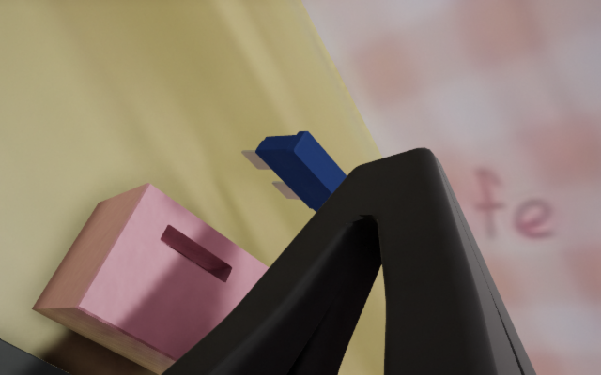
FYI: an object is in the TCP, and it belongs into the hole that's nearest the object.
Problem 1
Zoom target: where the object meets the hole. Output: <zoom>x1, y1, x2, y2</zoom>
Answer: <zoom>80, 90, 360, 370</zoom>
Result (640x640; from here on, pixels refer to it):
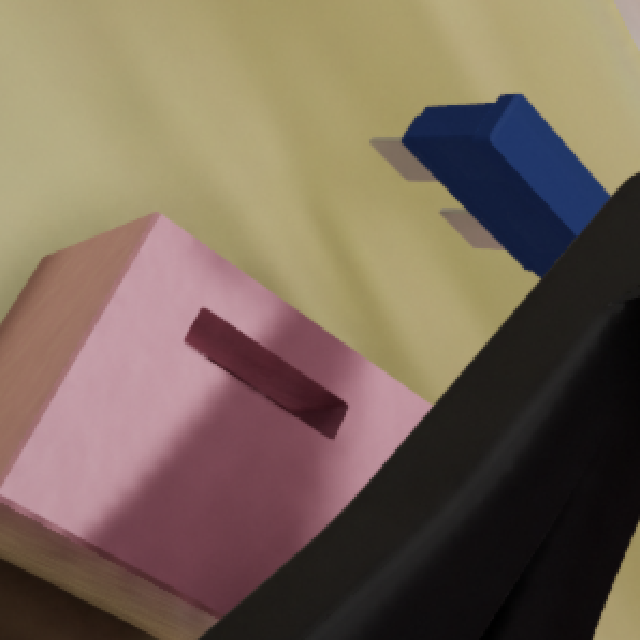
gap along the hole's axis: 27.3 mm
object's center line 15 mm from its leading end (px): [550, 198]
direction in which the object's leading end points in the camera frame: [-0.66, -0.04, 0.75]
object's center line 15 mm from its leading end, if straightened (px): [549, 155]
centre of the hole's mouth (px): [269, 375]
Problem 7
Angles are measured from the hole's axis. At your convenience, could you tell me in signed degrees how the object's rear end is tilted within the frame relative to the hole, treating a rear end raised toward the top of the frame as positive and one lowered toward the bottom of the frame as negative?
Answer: -12°
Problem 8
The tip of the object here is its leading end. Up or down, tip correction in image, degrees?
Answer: Down 12°
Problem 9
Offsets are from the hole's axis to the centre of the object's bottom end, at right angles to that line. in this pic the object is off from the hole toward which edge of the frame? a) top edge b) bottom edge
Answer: a
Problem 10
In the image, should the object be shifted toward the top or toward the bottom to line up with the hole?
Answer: Toward the bottom
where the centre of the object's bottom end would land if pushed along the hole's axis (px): [254, 248]
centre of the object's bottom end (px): [424, 194]
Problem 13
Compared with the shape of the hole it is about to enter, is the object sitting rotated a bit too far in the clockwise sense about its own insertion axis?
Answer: Yes
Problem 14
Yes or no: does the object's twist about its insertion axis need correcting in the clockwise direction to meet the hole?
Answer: No
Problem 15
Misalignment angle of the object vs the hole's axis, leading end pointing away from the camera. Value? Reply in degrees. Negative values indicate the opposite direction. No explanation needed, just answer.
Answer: 2
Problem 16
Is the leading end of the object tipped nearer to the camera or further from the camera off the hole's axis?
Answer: further
